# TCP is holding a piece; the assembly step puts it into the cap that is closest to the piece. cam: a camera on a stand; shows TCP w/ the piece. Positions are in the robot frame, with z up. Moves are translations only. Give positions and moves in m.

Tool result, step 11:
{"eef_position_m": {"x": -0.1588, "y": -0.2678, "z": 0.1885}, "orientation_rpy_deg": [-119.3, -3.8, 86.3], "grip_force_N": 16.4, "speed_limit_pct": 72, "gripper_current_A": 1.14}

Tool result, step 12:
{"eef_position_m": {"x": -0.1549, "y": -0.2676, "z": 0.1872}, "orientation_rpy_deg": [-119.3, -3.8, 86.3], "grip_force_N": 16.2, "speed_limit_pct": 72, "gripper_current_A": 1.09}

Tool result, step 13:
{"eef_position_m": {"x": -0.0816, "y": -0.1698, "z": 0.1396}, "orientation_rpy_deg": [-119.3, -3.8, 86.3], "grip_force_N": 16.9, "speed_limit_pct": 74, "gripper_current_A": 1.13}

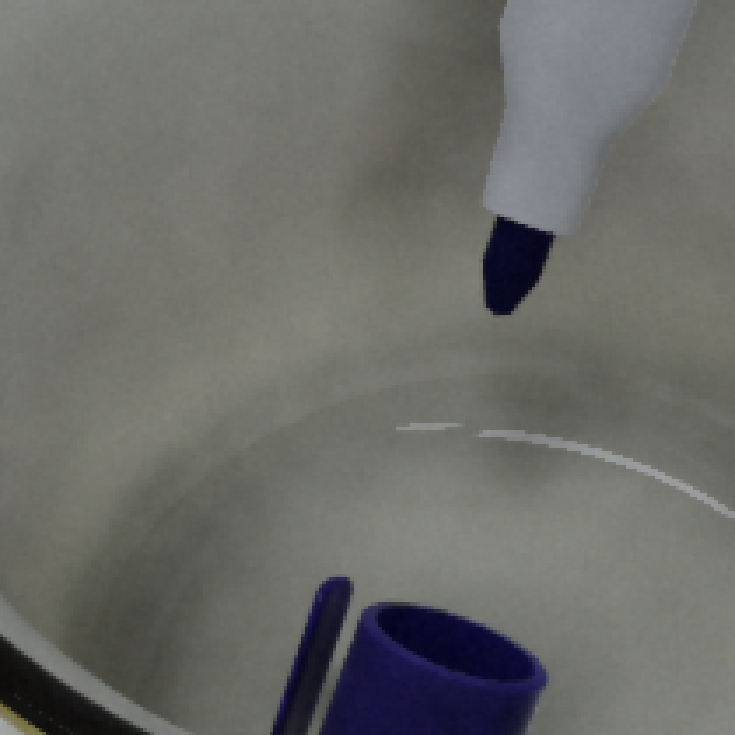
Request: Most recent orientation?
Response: [-119.3, -3.8, 86.3]
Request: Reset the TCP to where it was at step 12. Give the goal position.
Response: {"x": -0.1549, "y": -0.2676, "z": 0.1872}
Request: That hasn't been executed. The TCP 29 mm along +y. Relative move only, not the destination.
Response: {"x": 0.0000, "y": 0.0290, "z": 0.0000}
